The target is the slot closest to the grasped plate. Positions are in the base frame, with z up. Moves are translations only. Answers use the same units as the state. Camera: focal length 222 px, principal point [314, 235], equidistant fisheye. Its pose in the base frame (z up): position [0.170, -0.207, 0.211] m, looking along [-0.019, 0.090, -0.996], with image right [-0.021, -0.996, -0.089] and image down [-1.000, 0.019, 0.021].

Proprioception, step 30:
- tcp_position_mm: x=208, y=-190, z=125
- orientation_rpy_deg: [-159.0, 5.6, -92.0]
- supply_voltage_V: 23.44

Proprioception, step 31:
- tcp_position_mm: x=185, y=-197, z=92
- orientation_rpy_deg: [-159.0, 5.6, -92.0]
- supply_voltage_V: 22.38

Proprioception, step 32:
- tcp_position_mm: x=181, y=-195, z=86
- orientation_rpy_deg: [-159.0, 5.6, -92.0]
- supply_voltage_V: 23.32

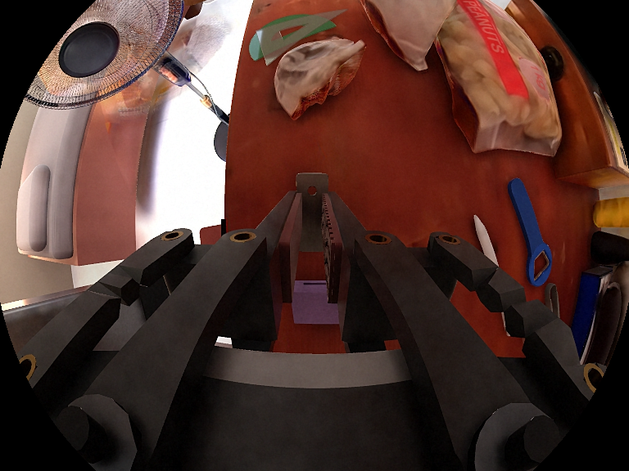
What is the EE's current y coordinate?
-195

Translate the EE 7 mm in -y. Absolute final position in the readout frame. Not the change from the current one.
x=181, y=-202, z=86
